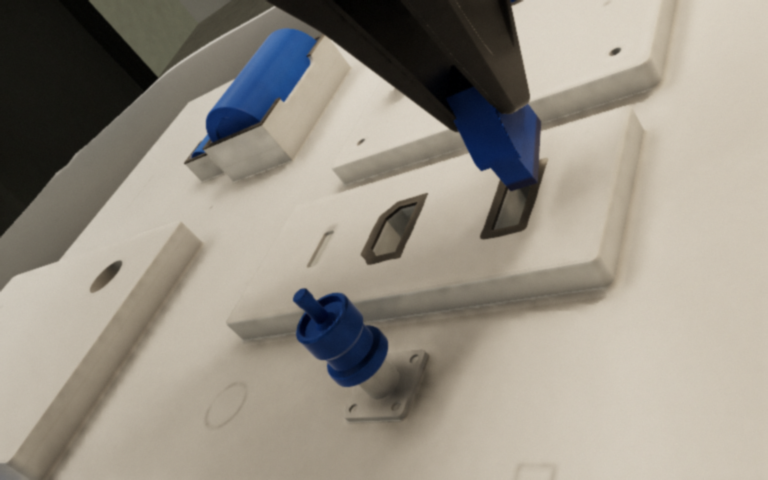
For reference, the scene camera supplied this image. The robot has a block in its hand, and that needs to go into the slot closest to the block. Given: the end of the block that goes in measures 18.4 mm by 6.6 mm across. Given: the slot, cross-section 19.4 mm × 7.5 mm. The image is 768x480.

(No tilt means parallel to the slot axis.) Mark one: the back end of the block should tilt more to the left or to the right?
right
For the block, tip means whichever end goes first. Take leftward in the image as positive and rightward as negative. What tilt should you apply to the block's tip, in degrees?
4°
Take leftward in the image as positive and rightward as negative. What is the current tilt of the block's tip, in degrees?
-4°
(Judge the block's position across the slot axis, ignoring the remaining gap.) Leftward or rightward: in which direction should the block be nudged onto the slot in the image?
Leftward
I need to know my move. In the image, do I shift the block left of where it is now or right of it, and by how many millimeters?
Left of it, 7.4 mm
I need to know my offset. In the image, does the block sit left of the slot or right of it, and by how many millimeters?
Right of it, 7.4 mm
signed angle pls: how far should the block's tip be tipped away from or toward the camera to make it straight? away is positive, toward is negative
-9°
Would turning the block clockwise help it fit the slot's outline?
Yes.
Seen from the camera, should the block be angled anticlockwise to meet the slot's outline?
No
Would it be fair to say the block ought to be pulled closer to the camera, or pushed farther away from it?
pushed
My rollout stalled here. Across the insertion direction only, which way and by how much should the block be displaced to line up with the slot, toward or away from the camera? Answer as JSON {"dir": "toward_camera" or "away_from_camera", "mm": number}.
{"dir": "away_from_camera", "mm": 4.3}
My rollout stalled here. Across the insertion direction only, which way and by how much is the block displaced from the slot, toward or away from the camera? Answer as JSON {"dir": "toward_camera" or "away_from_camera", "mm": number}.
{"dir": "toward_camera", "mm": 4.3}
